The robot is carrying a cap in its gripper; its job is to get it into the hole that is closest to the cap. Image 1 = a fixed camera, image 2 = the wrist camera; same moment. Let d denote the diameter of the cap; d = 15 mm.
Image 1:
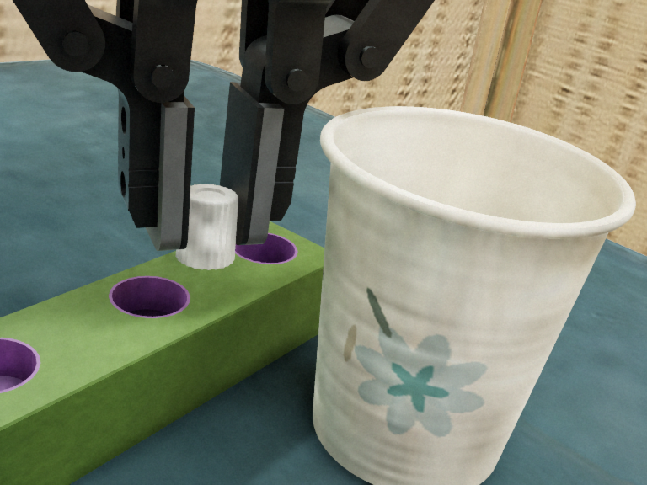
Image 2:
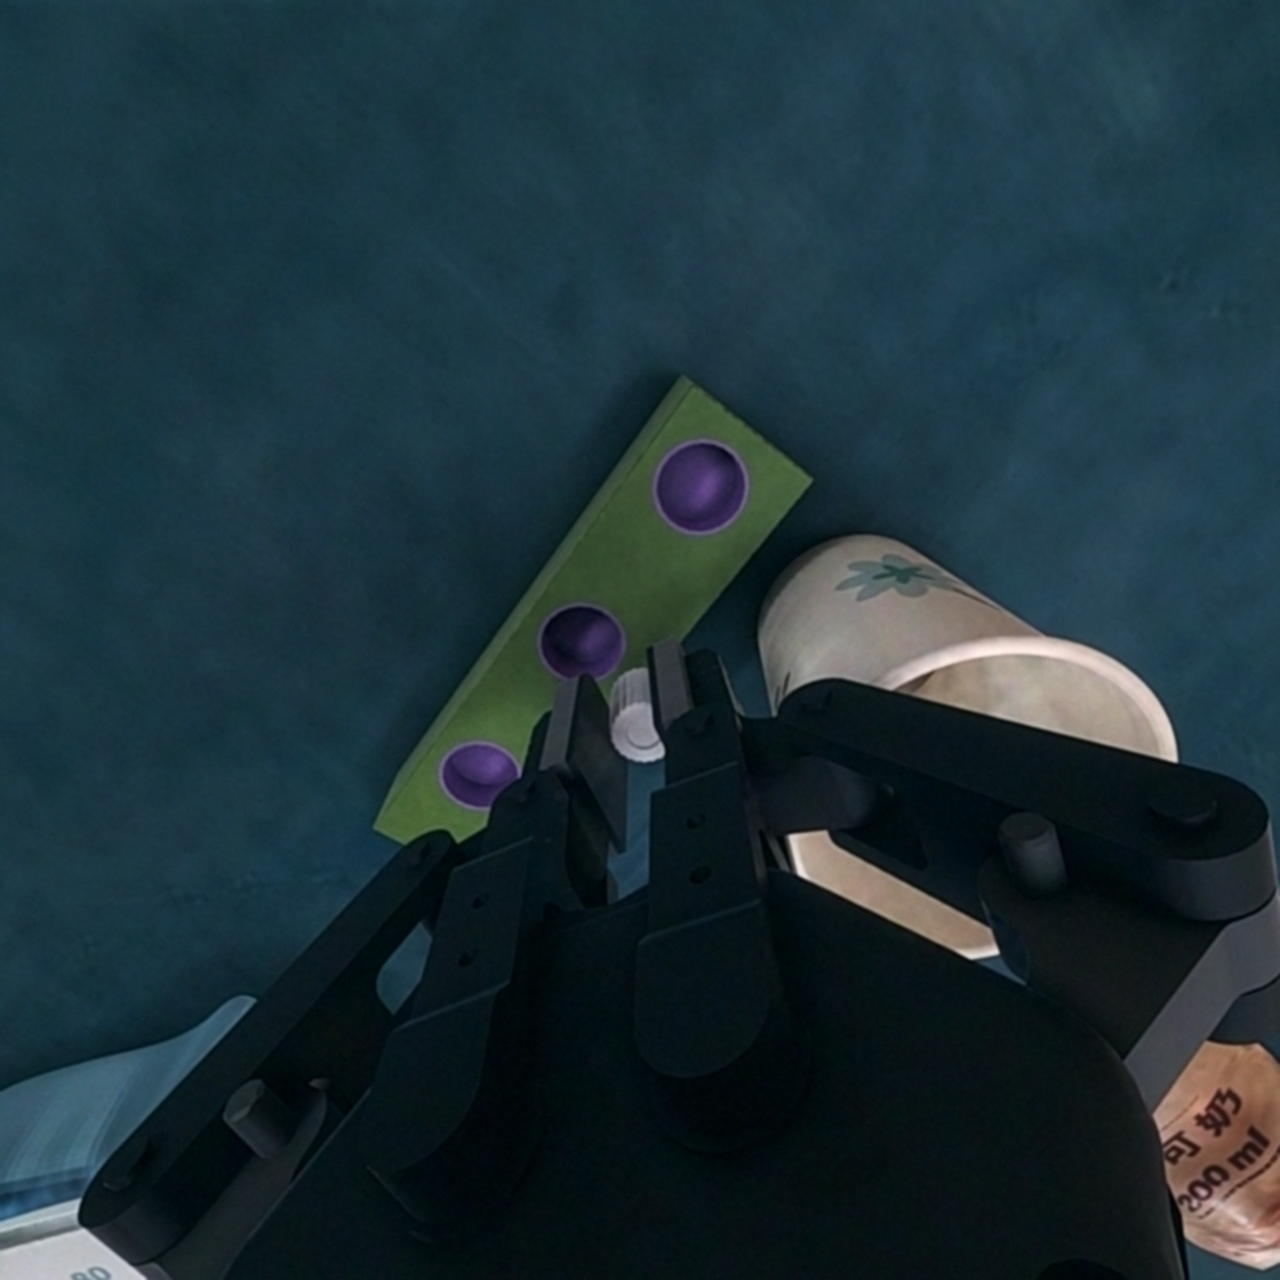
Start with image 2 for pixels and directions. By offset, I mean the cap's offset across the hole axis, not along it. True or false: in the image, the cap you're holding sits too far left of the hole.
False

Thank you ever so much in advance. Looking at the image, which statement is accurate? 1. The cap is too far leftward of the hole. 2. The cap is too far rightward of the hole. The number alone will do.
2

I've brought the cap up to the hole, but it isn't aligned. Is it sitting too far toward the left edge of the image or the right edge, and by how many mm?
The right edge, 14.5 mm

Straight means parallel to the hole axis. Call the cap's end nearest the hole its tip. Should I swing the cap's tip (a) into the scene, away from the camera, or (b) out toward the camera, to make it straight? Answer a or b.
b

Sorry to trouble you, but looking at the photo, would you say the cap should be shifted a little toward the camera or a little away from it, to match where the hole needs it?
toward

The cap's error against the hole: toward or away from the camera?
Away

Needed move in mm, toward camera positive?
5.5 mm

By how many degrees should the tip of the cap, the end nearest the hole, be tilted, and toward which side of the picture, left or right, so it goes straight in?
2° to the left
